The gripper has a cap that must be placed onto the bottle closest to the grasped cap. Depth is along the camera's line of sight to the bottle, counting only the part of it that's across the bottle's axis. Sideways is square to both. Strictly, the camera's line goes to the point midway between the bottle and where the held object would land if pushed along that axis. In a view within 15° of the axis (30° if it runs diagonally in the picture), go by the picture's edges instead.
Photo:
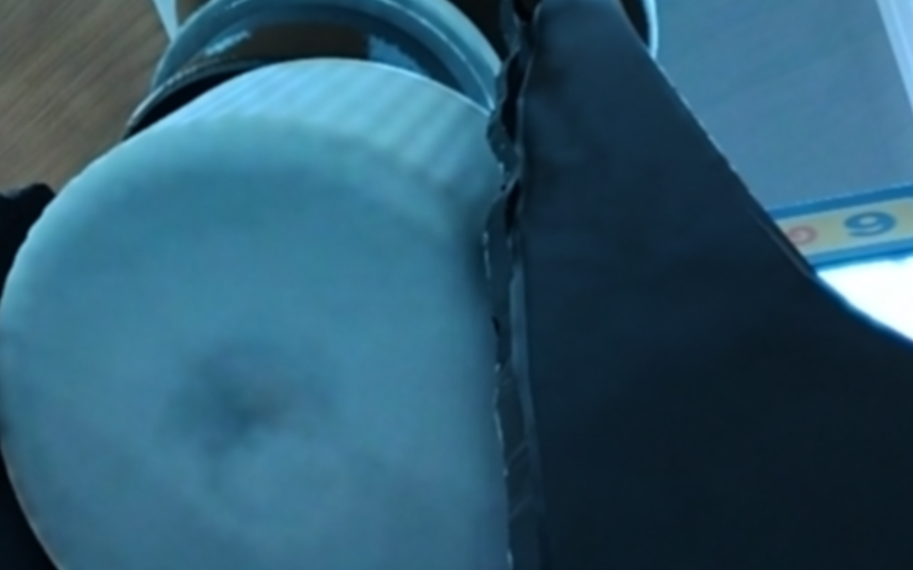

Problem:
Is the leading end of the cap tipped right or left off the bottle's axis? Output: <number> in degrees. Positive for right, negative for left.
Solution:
5

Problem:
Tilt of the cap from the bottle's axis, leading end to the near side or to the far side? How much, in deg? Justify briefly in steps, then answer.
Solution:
If it were straight, the cap would be seen about 33° from end-on
It's seen about 27° from end-on
Its rear end leans 33 - 27 = 6° to the near side, so its leading end points to the far side
So: far side, 6°

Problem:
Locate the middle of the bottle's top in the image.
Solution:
(273, 241)

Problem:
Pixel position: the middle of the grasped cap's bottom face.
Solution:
(342, 309)

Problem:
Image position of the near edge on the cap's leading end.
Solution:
(462, 94)

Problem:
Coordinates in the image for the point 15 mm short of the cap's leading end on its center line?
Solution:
(259, 427)

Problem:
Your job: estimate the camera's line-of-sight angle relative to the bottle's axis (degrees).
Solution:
32°

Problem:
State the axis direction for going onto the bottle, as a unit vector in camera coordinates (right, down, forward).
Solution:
[0.25, -0.28, 0.93]

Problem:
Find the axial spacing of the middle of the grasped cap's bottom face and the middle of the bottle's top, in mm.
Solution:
6.9 mm

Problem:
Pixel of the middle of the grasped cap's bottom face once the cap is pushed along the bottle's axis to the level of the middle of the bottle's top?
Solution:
(366, 255)
